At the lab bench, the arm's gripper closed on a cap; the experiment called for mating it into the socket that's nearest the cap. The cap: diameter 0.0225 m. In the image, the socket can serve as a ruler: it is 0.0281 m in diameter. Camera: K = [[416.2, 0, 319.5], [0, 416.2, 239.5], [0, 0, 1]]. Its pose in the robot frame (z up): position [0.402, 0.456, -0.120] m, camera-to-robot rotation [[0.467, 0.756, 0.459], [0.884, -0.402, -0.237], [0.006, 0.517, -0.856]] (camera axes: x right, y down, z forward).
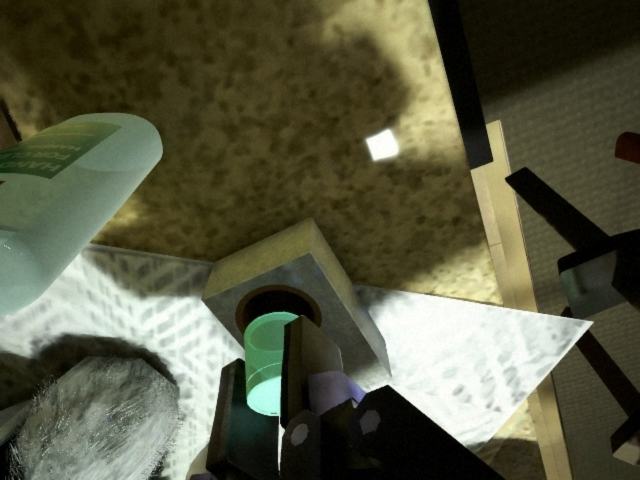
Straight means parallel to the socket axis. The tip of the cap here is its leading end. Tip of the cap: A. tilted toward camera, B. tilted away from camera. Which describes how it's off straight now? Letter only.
A

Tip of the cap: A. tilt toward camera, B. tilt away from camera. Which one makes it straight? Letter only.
B

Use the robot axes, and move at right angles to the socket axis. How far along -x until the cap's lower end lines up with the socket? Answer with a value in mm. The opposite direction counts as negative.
-3

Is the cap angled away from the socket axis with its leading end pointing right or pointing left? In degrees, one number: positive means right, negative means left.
-11

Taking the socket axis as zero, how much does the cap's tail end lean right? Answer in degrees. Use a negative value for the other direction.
11

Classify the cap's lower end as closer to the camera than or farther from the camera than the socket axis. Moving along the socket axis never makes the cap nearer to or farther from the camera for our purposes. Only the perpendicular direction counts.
Closer

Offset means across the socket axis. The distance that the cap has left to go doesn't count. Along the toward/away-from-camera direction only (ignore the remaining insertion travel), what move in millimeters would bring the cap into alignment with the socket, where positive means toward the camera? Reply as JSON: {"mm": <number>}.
{"mm": -4}

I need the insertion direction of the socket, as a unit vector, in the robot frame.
[0.00, 0.00, -1.00]

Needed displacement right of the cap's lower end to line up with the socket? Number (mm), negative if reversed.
0

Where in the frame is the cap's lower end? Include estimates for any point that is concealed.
(276, 332)

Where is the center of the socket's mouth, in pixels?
(278, 319)

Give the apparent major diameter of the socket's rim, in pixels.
73

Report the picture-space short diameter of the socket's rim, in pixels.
55

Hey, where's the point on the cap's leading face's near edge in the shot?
(279, 310)

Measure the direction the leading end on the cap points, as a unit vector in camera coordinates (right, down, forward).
[-0.17, -0.62, 0.77]

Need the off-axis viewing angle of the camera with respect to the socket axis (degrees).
42

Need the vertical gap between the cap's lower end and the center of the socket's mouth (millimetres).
11
